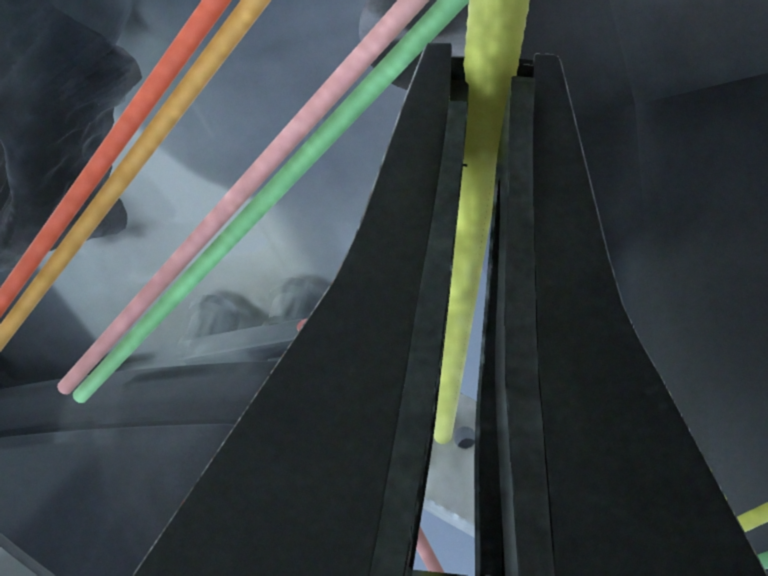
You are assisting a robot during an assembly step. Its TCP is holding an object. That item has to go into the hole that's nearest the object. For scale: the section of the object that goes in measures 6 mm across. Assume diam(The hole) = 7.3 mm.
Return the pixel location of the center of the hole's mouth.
(464, 437)
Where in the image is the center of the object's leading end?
(442, 434)
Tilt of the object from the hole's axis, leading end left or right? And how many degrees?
6 deg left
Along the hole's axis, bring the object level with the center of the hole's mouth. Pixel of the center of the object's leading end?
(443, 436)
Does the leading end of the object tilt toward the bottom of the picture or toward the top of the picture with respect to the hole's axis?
up
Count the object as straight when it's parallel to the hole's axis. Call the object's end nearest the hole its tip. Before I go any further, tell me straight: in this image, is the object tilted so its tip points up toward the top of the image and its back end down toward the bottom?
Yes
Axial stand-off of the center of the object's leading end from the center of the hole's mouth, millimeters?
Can't tell exactly from nearly end-on: roughly 0 to 25 mm. A look from the side would help.
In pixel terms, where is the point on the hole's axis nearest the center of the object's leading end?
(464, 436)
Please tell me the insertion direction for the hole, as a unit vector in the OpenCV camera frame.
[0.14, 0.38, 0.91]
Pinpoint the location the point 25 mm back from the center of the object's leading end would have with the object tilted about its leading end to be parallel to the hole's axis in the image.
(435, 414)
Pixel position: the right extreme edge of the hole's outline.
(476, 437)
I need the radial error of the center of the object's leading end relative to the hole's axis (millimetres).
7
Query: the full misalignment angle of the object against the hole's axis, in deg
7
